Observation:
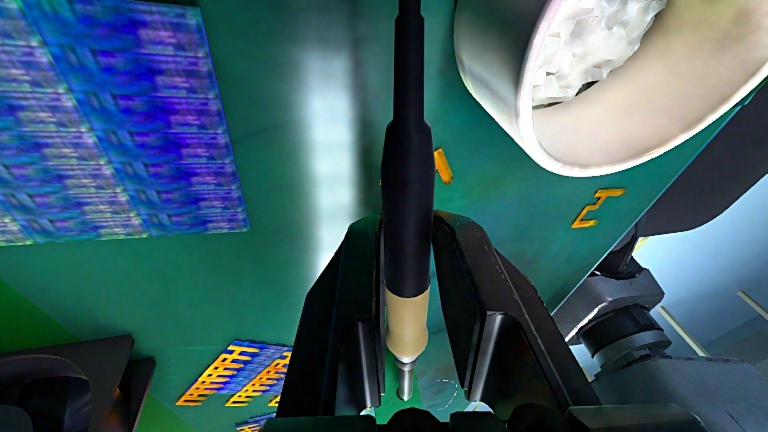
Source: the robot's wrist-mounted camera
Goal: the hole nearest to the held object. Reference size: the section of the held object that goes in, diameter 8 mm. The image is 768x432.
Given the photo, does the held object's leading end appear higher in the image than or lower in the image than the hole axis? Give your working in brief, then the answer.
Leading end at (405, 399), hole at (402, 392)
Gap along the axis ≈ 1.9 mm
Pushed straight in, it lands at (405, 400)
Its miss has a component of 8.1 px down in the image
Scale that way ≈ 1.75 px/mm
Offset = 8.1 / 1.75 = 4.6 mm
=> Lower

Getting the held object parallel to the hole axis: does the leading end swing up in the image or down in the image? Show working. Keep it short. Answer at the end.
Leading end at (405, 399)
50 mm back along its center line: (406, 364)
If it were straight, that would be at (405, 372)
The difference has a component of 7.9 px up in the image
At about 2.03 px/mm, that's 7.9 / 2.03 = 3.9 mm
Its back end leans asin(3.9 / 50) = 4° that way, so its leading end points down in the image
=> Up

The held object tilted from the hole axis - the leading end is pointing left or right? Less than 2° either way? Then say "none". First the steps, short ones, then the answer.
Leading end at (405, 399)
50 mm back along its center line: (406, 364)
If it were straight, that would be at (405, 372)
The difference has a component of 0.7 px right
At about 1.93 px/mm, that's 0.7 / 1.93 = 0.4 mm
Its back end leans asin(0.4 / 50) = 0° that way
=> none

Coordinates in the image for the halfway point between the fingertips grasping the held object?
(405, 217)

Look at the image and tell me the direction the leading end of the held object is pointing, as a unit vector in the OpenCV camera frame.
[0.04, 0.76, 0.65]
